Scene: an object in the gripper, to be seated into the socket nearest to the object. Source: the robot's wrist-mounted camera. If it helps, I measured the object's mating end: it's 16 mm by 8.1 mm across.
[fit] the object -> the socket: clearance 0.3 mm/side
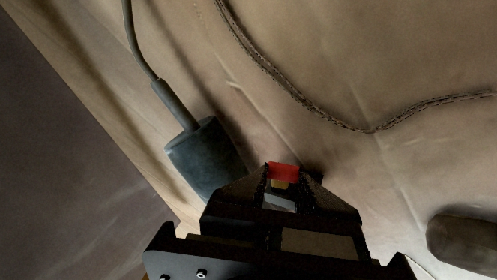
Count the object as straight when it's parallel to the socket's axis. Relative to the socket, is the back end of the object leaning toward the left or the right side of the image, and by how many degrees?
Toward the right side, 6 degrees
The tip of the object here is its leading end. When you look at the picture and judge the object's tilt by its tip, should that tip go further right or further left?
The tip should go further right.
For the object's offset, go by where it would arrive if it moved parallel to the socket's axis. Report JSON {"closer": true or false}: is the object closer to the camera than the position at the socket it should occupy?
{"closer": true}
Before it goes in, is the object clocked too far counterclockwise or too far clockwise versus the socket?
counterclockwise
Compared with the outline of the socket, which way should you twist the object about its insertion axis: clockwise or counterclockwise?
Twist it clockwise.
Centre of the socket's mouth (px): (279, 189)
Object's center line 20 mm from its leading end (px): (281, 174)
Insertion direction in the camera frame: [-0.01, 0.67, 0.74]
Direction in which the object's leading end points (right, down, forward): [-0.11, 0.59, 0.80]
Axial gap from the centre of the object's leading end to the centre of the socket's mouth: 10.6 mm
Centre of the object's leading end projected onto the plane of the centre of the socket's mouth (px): (279, 191)
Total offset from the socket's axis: 2.0 mm
